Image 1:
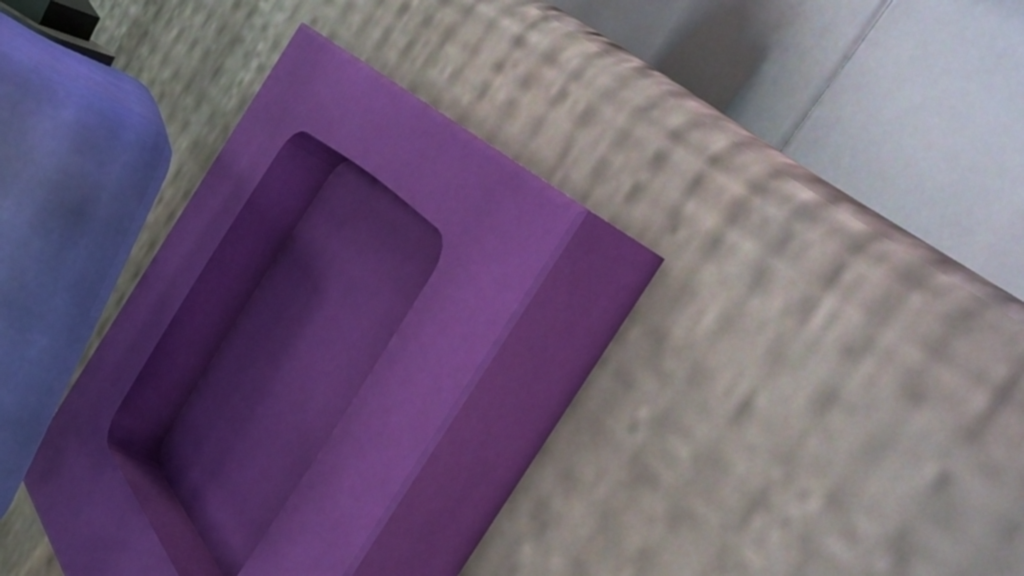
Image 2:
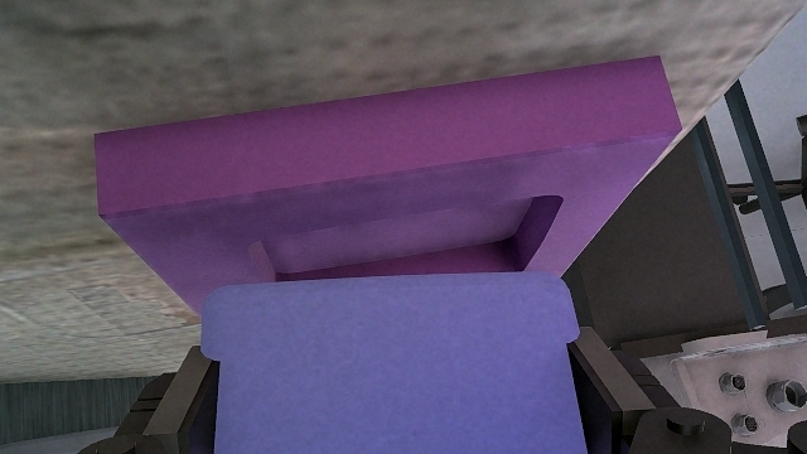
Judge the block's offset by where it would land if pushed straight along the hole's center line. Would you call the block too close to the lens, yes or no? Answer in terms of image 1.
No
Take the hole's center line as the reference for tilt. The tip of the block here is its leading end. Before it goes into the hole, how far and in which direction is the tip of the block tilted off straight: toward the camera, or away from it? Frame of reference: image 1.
14.8° toward the camera
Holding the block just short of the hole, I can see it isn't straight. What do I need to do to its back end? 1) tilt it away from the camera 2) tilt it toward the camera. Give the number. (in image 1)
2
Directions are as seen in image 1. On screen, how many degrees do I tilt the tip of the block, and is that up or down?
3.9°, down
